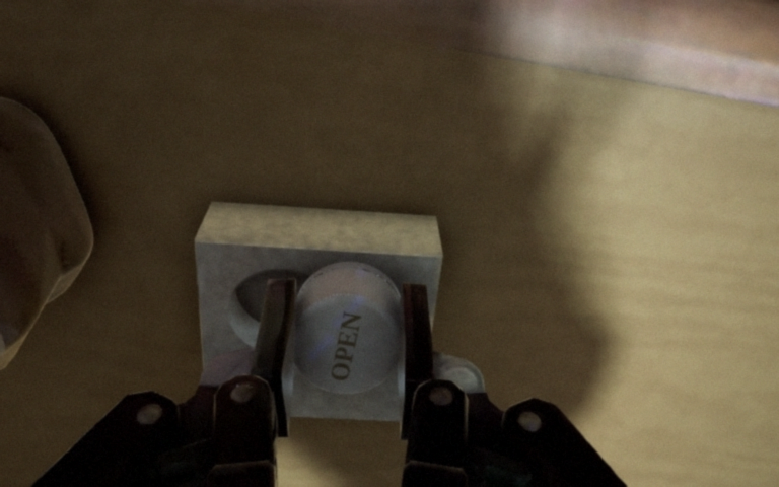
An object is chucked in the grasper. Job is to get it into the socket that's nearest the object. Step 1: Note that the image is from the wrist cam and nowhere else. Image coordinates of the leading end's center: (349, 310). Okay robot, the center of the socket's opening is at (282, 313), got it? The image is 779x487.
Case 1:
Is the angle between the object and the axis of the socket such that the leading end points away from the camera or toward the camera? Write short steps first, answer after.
Leading end at (349, 310)
20 mm back along its center line: (346, 344)
If it were straight, that would be at (346, 355)
The difference has a component of 10.1 px toward the camera
At about 2.98 px/mm, that's 10.1 / 2.98 = 3.4 mm
Its back end leans asin(3.4 / 20) = 10° that way, so its leading end points away from the camera
Answer: Away
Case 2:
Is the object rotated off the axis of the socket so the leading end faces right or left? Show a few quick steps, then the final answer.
Leading end at (349, 310)
20 mm back along its center line: (346, 344)
If it were straight, that would be at (346, 355)
The difference has a component of 2.0 px left
At about 3.78 px/mm, that's 2.0 / 3.78 = 0.5 mm
Its back end leans asin(0.5 / 20) = 1° that way, so its leading end points right
Answer: Right
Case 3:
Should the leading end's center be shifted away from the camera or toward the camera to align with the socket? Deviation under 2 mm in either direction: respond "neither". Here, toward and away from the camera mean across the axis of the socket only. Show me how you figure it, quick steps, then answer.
Leading end at (349, 310), socket at (282, 313)
Gap along the axis ≈ 2.9 mm
Pushed straight in, it lands at (349, 305)
Its miss has a component of 16.1 px toward the camera
Scale that way ≈ 2.75 px/mm
Offset = 16.1 / 2.75 = 5.9 mm
Answer: Away
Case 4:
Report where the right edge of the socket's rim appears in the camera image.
(335, 319)
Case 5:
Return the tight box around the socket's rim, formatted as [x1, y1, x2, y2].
[228, 268, 336, 355]
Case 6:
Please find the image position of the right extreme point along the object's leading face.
(401, 317)
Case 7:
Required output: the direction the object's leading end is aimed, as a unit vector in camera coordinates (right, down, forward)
[-0.02, -0.35, 0.94]
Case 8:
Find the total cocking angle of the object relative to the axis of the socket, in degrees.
10
